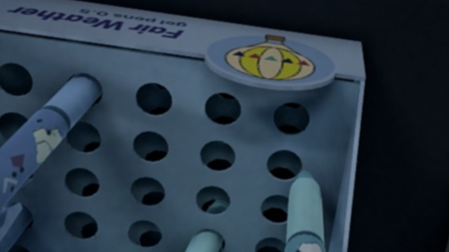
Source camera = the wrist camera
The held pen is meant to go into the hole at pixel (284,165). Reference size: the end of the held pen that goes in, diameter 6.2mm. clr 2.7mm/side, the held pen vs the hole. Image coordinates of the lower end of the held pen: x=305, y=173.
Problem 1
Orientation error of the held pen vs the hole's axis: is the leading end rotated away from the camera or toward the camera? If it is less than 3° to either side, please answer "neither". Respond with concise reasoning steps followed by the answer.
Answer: If it were straight, the held pen would be seen about 29° from end-on
It's seen about 24° from end-on
Its rear end leans 29 - 24 = 5° toward the camera, so its leading end points away from the camera
So: away
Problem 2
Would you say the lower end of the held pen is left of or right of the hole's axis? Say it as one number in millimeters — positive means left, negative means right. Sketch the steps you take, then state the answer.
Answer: Leading end at x=305, y=173, hole at x=284, y=165
Gap along the axis ≈ 1.7 mm
Pushed straight in, it lands at x=305, y=170
Its miss has a component of 21.0 px right
Scale that way ≈ 3.03 px/mm
Offset = 21.0 / 3.03 = 6.9 mm
So: -6.9
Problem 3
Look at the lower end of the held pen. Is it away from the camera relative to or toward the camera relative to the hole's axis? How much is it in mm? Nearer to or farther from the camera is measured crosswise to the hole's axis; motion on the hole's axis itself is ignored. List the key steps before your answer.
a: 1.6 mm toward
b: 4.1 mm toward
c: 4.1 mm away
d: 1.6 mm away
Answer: Leading end at x=305, y=173, hole at x=284, y=165
Gap along the axis ≈ 1.7 mm
Pushed straight in, it lands at x=305, y=170
Its miss has a component of 4.3 px away from the camera
Scale that way ≈ 2.67 px/mm
Offset = 4.3 / 2.67 = 1.6 mm
So: d
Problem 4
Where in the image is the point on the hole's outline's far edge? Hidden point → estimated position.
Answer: x=283, y=181
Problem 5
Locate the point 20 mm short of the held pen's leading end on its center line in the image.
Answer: x=305, y=199
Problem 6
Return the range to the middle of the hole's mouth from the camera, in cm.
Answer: 25.8 cm
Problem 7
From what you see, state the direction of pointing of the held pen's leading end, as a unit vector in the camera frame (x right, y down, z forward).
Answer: [-0.01, -0.34, 0.94]
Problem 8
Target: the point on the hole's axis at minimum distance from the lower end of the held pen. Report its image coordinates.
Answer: x=284, y=168
